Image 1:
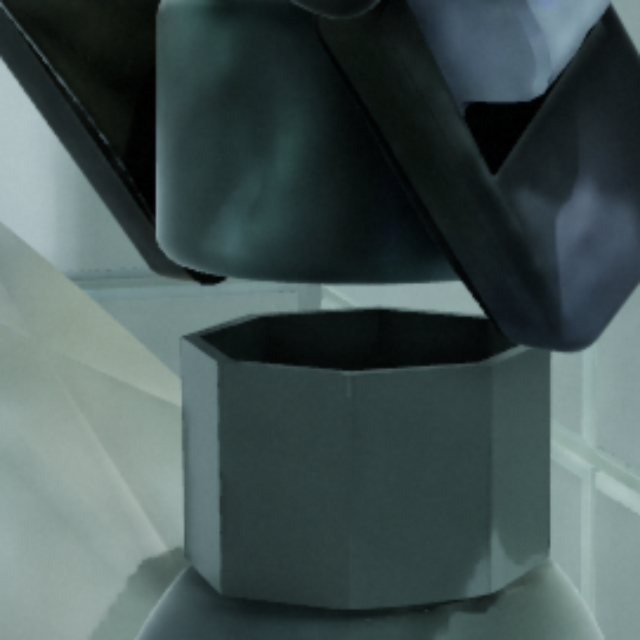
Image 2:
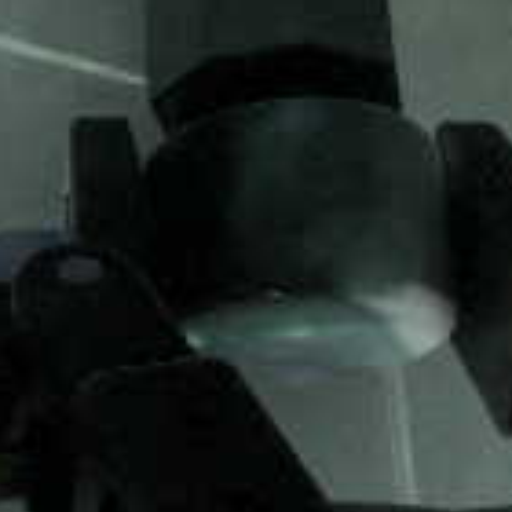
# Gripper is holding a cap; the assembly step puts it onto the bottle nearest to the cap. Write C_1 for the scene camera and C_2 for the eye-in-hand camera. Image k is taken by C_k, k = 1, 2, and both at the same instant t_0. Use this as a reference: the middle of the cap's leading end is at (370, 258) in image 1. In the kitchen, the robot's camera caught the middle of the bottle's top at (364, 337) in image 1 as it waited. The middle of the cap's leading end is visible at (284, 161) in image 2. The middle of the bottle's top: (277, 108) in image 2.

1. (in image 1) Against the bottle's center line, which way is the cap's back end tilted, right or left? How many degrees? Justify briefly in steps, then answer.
Leading end at (370, 258)
10 mm back along its center line: (371, 142)
If it were straight, that would be at (370, 142)
The difference has a component of 1.3 px right
At about 11.8 px/mm, that's 1.3 / 11.8 = 0.1 mm
Its back end leans asin(0.1 / 10) = 1° that way, so its leading end points left
So: Right, 1°

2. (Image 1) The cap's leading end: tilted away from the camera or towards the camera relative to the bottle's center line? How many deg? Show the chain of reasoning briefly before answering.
If it were straight, the cap would be seen about 81° from end-on
It's seen about 82° from end-on
Its back end leans 82 - 81 = 1° away from the camera, so its leading end points towards the camera
So: Towards, 1°

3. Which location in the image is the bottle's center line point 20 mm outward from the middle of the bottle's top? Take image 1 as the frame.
(362, 103)

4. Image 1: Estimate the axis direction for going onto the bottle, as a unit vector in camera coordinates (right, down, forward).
[-0.01, 0.98, 0.18]

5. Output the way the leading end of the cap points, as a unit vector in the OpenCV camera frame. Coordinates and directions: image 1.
[-0.02, 0.99, 0.17]

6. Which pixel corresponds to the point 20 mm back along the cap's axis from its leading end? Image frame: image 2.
(297, 316)

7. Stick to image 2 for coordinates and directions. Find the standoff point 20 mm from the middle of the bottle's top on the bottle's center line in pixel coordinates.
(290, 258)

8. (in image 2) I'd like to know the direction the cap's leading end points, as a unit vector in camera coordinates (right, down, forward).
[0.02, -0.92, 0.39]

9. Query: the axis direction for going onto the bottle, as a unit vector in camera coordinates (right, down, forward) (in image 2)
[0.02, -0.91, 0.40]

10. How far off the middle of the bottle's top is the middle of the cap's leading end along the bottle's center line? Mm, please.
6.6 mm

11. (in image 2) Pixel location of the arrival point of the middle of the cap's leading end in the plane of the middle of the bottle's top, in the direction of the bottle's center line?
(280, 114)

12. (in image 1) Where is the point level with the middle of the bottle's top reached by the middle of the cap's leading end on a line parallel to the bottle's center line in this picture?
(371, 334)
